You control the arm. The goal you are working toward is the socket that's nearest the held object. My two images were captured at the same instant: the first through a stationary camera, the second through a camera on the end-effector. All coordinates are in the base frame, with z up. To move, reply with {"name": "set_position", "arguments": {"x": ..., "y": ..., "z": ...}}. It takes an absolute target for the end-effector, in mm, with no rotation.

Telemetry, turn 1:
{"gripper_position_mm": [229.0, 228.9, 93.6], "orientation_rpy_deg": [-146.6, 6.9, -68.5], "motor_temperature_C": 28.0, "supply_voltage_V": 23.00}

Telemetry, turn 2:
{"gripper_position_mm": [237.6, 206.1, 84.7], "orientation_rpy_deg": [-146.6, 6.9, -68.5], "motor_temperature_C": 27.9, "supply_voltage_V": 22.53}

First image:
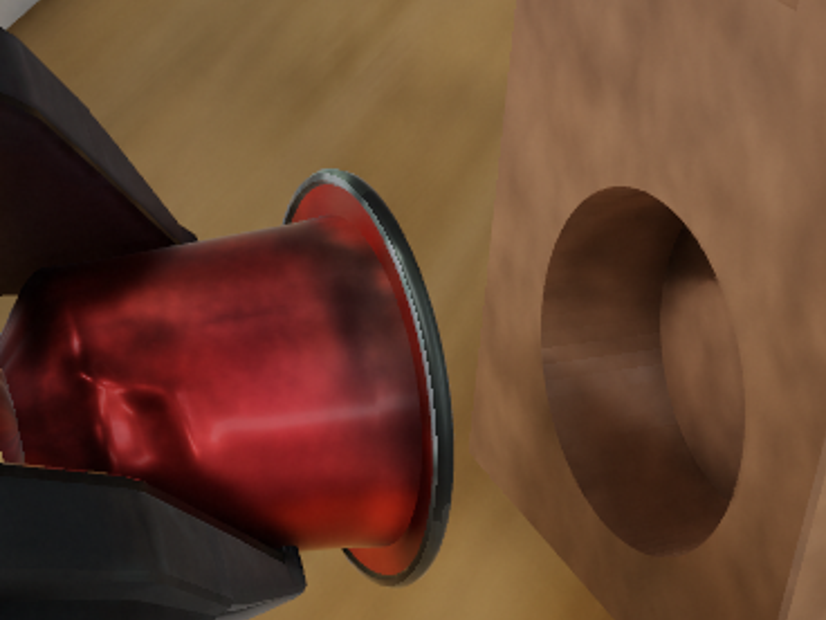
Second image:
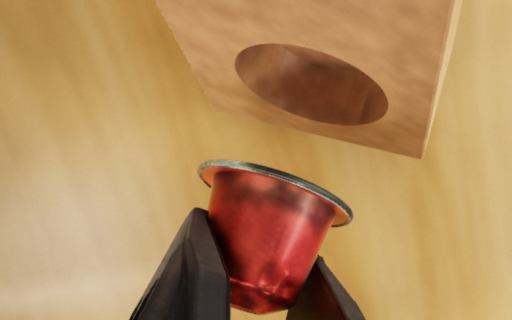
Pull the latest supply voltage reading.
22.53 V
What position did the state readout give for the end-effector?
[237.6, 206.1, 84.7]
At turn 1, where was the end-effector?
[229.0, 228.9, 93.6]
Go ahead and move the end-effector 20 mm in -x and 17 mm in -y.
{"name": "set_position", "arguments": {"x": 217.6, "y": 189.1, "z": 84.7}}
